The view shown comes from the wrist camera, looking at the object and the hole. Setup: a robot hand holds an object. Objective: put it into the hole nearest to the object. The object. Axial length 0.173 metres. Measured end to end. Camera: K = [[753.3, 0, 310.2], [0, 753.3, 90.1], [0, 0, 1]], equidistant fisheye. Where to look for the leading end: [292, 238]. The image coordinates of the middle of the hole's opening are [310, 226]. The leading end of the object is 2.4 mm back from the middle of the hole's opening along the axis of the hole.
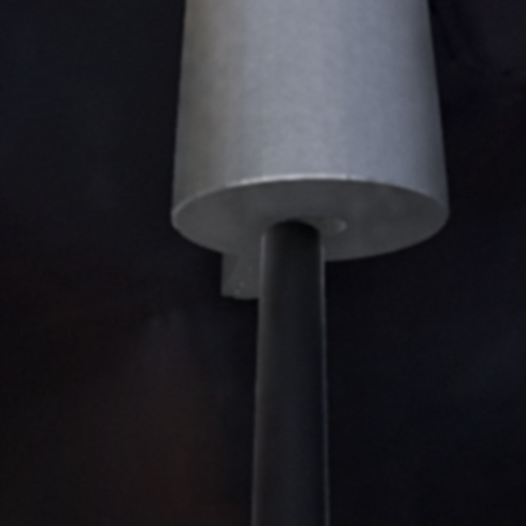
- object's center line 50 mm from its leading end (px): [289, 473]
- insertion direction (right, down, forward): [-0.02, -0.88, 0.47]
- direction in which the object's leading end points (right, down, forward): [0.00, -0.68, 0.73]
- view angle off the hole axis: 73 degrees
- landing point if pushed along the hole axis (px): [292, 227]
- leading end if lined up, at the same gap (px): [310, 238]
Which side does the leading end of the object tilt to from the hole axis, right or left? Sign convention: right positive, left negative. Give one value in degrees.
1
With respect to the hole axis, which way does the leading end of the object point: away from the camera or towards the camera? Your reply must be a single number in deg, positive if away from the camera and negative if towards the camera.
19
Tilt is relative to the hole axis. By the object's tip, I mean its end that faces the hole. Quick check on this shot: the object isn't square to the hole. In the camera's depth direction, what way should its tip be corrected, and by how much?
Toward the camera, 19°
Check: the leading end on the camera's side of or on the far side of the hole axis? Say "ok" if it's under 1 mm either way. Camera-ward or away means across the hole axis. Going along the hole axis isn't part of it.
ok
